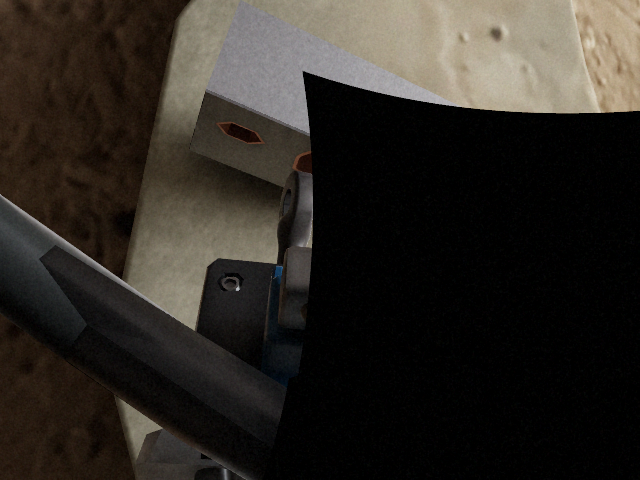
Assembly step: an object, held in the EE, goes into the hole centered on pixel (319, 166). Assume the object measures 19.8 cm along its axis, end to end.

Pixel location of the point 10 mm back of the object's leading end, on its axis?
x=297, y=206
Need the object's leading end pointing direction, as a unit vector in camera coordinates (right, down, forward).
[0.10, -0.99, 0.09]
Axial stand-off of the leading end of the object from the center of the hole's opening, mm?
6 mm
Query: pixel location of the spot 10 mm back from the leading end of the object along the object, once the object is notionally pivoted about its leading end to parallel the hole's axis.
x=290, y=204
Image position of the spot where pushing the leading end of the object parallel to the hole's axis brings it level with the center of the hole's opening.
x=308, y=151
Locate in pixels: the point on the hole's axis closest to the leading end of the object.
x=312, y=185
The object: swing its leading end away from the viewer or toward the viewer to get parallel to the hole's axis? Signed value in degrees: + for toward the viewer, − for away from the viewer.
-4
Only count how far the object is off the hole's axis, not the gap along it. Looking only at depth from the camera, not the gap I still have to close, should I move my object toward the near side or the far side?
Toward the far side.
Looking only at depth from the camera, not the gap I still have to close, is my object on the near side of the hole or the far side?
It's on the near side.
